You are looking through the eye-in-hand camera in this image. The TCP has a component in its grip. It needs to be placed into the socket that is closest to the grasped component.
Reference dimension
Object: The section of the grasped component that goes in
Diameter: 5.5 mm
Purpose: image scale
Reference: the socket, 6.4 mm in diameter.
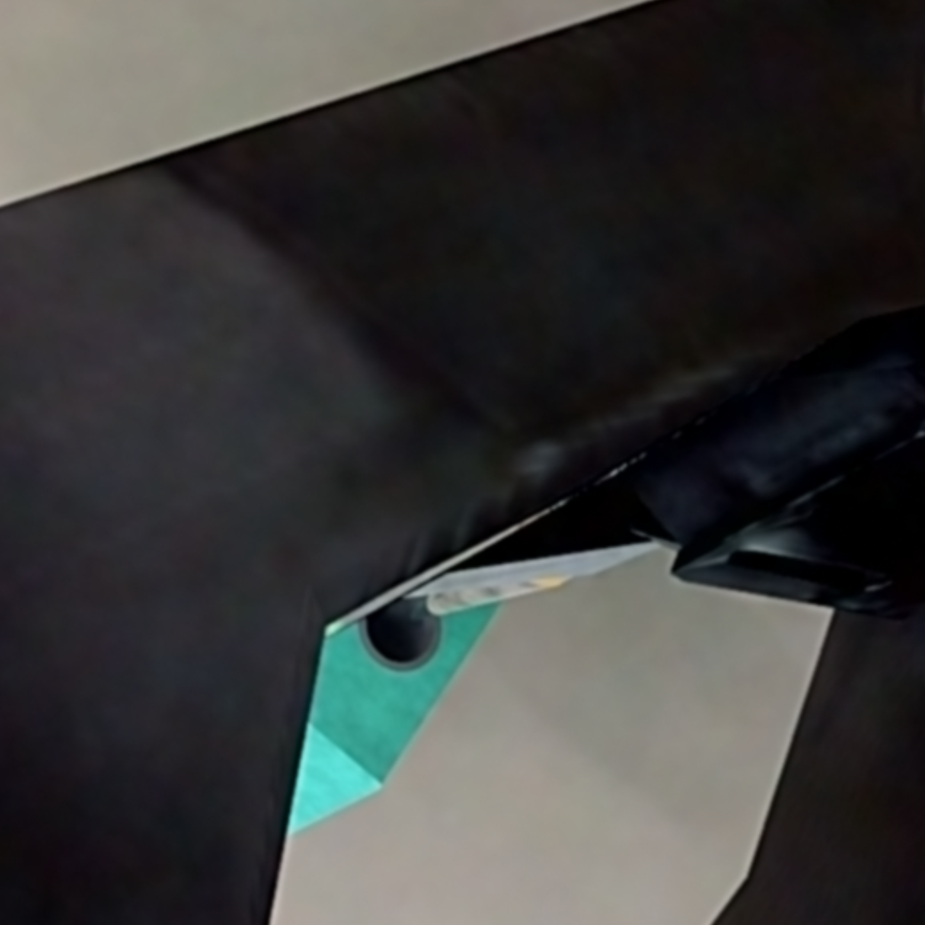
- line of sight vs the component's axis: 34.4°
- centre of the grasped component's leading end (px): [412, 617]
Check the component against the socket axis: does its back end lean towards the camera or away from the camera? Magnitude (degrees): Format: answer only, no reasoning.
away, 3.7°
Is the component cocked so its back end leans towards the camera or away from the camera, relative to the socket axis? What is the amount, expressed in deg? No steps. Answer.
away, 3.7°
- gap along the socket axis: 2.9 mm
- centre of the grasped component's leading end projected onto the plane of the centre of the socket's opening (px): [397, 626]
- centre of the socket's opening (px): [400, 625]
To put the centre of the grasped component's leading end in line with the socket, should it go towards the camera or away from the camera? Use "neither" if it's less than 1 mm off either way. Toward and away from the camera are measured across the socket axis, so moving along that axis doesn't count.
neither
